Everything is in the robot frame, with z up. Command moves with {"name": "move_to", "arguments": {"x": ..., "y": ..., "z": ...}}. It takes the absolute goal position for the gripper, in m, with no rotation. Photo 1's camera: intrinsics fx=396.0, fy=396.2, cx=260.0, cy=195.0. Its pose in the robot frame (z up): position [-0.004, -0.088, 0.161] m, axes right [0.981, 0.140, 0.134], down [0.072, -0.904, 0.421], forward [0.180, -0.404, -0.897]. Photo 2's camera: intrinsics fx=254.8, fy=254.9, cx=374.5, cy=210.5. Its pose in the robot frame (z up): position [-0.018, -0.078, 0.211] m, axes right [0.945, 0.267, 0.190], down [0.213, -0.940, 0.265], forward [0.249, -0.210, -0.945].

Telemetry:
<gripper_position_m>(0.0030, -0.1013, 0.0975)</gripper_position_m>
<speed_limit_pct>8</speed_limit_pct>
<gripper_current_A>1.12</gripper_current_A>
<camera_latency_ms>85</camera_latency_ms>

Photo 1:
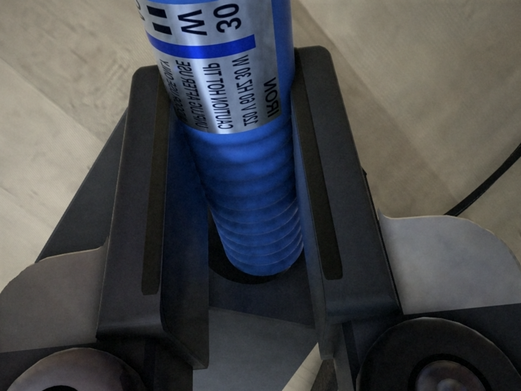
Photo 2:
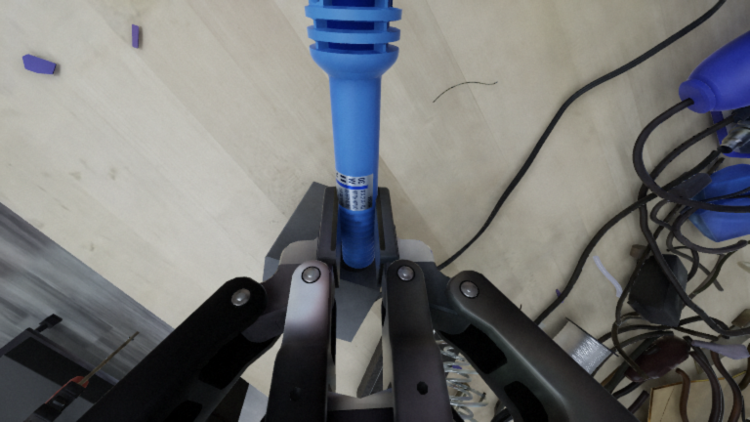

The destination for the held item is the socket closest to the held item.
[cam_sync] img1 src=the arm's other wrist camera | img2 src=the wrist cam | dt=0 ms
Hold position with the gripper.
{"name": "move_to", "arguments": {"x": 0.0030, "y": -0.1013, "z": 0.0975}}
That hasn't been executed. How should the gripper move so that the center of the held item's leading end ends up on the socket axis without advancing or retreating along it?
{"name": "move_to", "arguments": {"x": 0.0001, "y": -0.1003, "z": 0.0953}}
